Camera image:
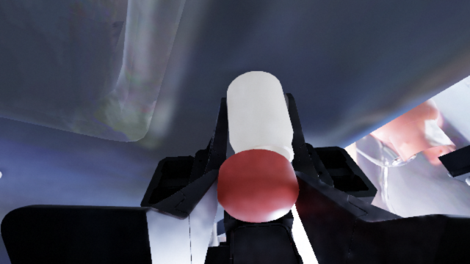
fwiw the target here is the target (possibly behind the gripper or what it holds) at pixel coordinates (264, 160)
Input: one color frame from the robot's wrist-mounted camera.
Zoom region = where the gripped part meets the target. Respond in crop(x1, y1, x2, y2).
crop(200, 90, 340, 230)
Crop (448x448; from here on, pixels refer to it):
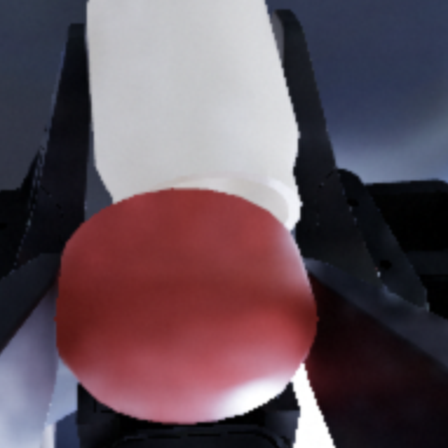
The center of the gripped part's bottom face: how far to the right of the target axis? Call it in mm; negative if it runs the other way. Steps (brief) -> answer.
Leading end at (178, 277), target at (206, 223)
Gap along the axis ≈ 9.7 mm
Pushed straight on, it lands at (172, 228)
Its miss has a component of 34.3 px to the left
Scale that way ≈ 5.47 px/mm
Offset = 34.3 / 5.47 = 6.3 mm
So: -6.3
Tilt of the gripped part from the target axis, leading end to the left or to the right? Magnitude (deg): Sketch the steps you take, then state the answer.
Leading end at (178, 277)
10 mm back along its center line: (183, 326)
If it were straight, that would be at (184, 334)
The difference has a component of 0.3 px to the left
At about 6.14 px/mm, that's 0.3 / 6.14 = 0.0 mm
Its back end leans asin(0.0 / 10) = 0° that way
So: 0°
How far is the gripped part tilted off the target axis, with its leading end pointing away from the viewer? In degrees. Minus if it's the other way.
+16
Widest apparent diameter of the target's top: 188 px
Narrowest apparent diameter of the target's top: 89 px
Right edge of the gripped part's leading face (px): (300, 264)
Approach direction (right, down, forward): [-0.04, -0.79, 0.61]
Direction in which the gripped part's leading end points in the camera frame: [0.01, -0.59, 0.80]
